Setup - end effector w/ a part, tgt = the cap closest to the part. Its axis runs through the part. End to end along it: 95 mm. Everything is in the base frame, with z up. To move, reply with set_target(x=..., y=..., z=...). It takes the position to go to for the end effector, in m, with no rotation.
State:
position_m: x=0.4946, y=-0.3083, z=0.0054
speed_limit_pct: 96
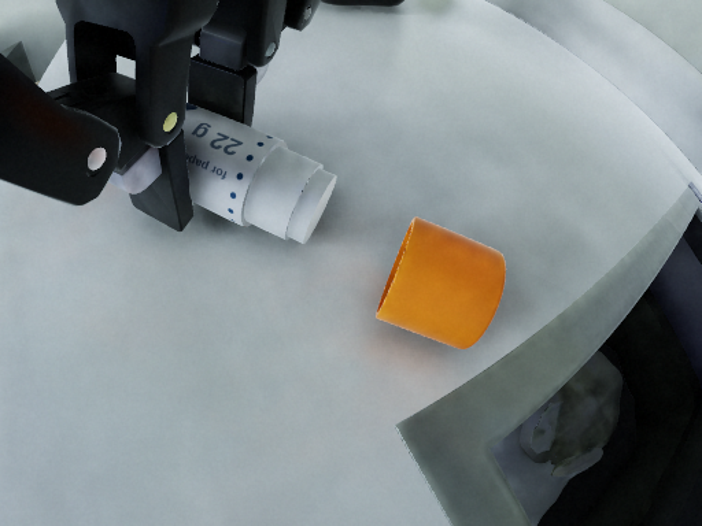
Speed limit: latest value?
96%

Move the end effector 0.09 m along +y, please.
set_target(x=0.4946, y=-0.2183, z=0.0054)
